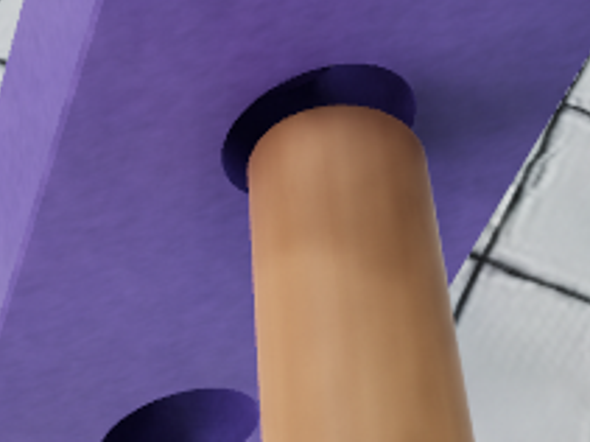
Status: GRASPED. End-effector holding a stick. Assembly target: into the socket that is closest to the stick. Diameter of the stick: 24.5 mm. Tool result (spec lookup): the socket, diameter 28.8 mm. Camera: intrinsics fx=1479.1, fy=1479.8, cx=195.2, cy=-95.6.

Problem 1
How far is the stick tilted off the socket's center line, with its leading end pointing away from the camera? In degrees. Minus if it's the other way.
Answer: 7
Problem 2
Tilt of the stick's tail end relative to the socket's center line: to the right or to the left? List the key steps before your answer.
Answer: Leading end at (336, 161)
30 mm back along its center line: (357, 351)
If it were straight, that would be at (416, 349)
The difference has a component of 55.2 px to the left
At about 8.14 px/mm, that's 55.2 / 8.14 = 6.8 mm
Its tail end leans asin(6.8 / 30) = 13° that way, so its leading end points to the right
Answer: Left
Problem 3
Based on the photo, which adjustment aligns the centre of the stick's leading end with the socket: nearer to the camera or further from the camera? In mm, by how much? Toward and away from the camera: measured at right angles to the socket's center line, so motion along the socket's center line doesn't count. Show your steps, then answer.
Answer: Leading end at (336, 161), socket at (319, 134)
Gap along the axis ≈ 5.2 mm
Pushed straight in, it lands at (323, 132)
Its miss has a component of 0.3 px nearer to the camera
Scale that way ≈ 4.19 px/mm
Offset = 0.3 / 4.19 = 0.1 mm
Answer: Further, 0.1 mm
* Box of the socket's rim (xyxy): [221, 63, 415, 200]
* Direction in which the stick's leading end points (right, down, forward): [-0.01, -0.64, 0.77]
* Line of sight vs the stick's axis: 50 degrees
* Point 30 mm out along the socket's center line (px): (397, 316)
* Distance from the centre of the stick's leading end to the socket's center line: 0.6 mm
